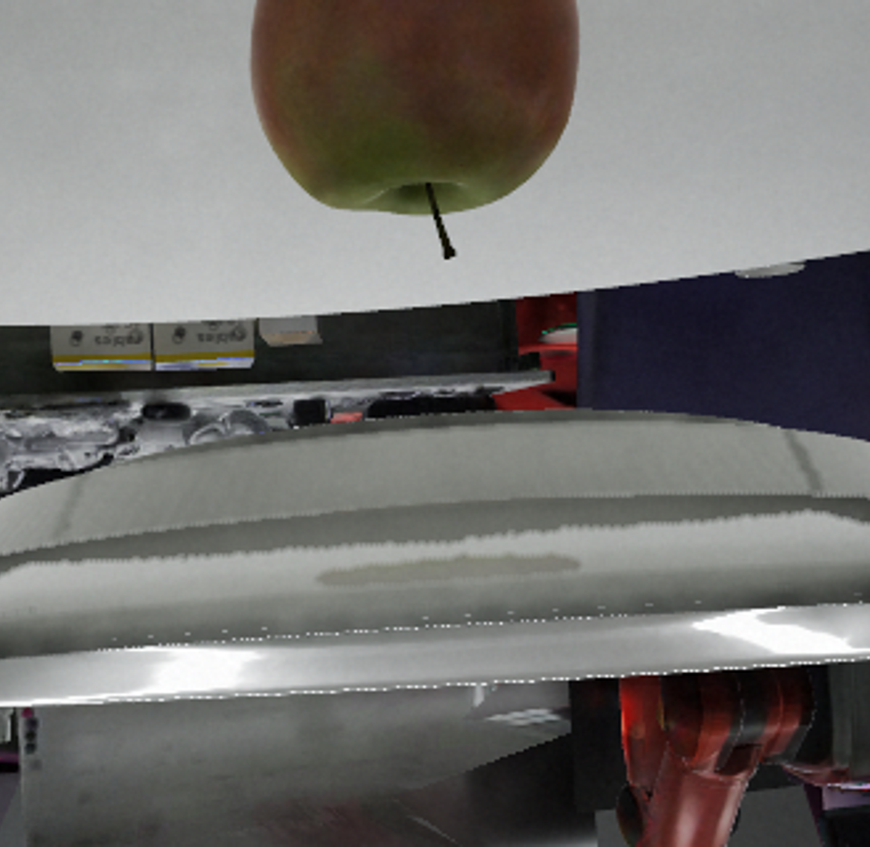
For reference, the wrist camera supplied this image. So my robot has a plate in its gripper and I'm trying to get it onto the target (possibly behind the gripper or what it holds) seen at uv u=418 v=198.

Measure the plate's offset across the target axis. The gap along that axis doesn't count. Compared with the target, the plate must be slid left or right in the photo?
Right
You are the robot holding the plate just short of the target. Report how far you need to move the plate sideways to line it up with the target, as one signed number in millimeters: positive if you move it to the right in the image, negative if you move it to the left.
+2.7 mm
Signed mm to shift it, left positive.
-2.7 mm
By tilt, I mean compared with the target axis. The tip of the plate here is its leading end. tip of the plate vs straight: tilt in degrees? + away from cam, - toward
+12°
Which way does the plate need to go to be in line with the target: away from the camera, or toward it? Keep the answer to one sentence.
It needs to go away from the camera.
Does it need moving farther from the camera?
Yes.
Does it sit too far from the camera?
No.
